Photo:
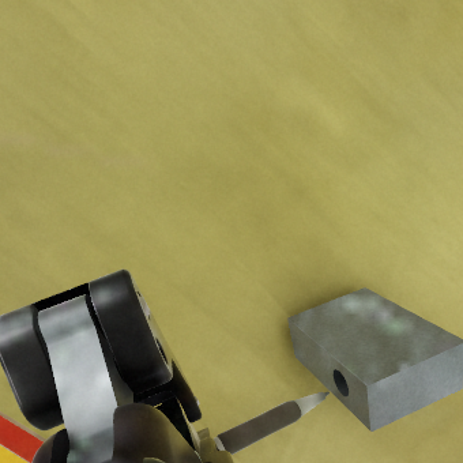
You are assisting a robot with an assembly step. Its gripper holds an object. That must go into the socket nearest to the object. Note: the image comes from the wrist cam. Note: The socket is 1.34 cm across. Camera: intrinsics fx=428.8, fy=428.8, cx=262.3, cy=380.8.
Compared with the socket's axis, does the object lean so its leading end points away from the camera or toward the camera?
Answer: Away
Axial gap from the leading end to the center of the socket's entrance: 5 mm
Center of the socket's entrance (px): [340, 383]
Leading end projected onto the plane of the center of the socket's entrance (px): [337, 388]

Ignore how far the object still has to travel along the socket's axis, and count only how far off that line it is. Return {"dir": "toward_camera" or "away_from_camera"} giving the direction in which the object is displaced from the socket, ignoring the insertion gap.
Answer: {"dir": "away_from_camera"}
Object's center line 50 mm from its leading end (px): [235, 439]

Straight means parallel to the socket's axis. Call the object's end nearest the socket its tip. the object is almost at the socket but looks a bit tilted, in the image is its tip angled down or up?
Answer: its tip is angled up.
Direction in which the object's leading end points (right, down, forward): [0.85, -0.39, 0.35]
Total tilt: 9°
